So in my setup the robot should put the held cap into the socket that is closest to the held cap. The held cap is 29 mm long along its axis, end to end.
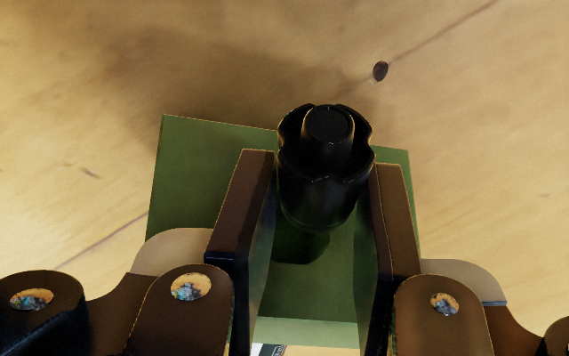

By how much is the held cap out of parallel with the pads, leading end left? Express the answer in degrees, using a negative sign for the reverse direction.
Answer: 1

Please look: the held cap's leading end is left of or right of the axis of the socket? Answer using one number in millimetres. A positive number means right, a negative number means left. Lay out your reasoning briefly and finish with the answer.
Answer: Leading end at (315, 202), socket at (290, 224)
Gap along the axis ≈ 13.6 mm
Pushed straight in, it lands at (299, 225)
Its miss has a component of 8.6 px right
Scale that way ≈ 4.03 px/mm
Offset = 8.6 / 4.03 = 2.1 mm
Answer: 2.1

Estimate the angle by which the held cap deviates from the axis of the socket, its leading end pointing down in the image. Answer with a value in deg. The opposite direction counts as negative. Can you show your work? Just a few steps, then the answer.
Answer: Leading end at (315, 202)
20 mm back along its center line: (324, 150)
If it were straight, that would be at (348, 157)
The difference has a component of 5.2 px up in the image
At about 4.61 px/mm, that's 5.2 / 4.61 = 1.1 mm
Its tail end leans asin(1.1 / 20) = 3° that way, so its leading end points down in the image
Answer: 3

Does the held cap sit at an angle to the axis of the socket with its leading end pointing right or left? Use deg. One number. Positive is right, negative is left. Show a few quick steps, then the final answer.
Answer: Leading end at (315, 202)
20 mm back along its center line: (324, 150)
If it were straight, that would be at (348, 157)
The difference has a component of 22.6 px left
At about 5.1 px/mm, that's 22.6 / 5.1 = 4.4 mm
Its tail end leans asin(4.4 / 20) = 13° that way, so its leading end points right
Answer: 13

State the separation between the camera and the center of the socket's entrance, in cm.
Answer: 12.9 cm

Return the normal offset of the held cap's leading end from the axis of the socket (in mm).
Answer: 2.2 mm
